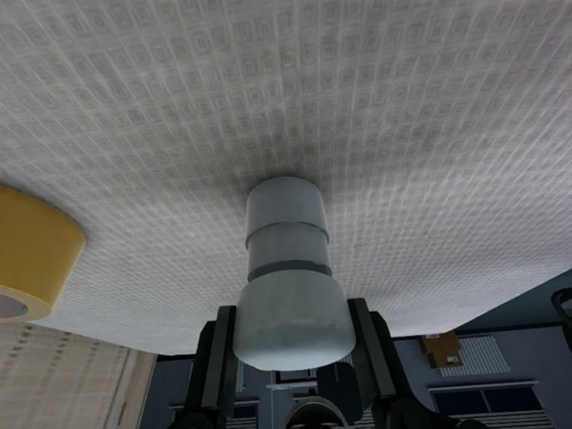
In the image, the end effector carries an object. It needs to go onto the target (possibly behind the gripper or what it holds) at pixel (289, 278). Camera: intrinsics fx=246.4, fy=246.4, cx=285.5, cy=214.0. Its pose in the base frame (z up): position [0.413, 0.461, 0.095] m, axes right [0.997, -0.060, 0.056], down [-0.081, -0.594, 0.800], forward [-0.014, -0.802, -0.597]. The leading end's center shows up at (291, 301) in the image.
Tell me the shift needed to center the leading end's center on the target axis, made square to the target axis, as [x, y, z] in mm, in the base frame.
[-0.1, -4.6, 0.0]

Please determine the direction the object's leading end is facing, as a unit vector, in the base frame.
[0.00, -0.21, -0.98]

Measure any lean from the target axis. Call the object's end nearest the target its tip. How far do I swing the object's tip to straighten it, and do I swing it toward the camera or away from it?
12°, toward the camera

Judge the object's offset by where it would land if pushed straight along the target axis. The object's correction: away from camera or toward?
Away from the camera.

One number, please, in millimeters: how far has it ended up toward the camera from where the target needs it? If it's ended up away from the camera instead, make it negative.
+4.6 mm

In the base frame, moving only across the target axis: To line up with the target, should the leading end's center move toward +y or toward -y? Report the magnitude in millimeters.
-y, 4.6 mm

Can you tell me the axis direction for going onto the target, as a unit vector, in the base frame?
[0.00, 0.00, -1.00]

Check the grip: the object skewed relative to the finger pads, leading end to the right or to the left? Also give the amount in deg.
0°

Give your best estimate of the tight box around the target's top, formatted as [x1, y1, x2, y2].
[247, 259, 332, 293]

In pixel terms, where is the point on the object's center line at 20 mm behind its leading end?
(294, 344)

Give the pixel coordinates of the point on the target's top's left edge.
(247, 281)

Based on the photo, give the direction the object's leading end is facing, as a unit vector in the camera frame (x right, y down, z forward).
[-0.05, -0.66, 0.75]

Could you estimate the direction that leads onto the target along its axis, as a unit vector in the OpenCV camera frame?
[-0.06, -0.80, 0.60]

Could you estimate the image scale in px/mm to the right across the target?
1.9

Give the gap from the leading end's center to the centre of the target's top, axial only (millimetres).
13.4 mm

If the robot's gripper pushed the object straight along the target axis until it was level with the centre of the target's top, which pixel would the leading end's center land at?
(289, 275)
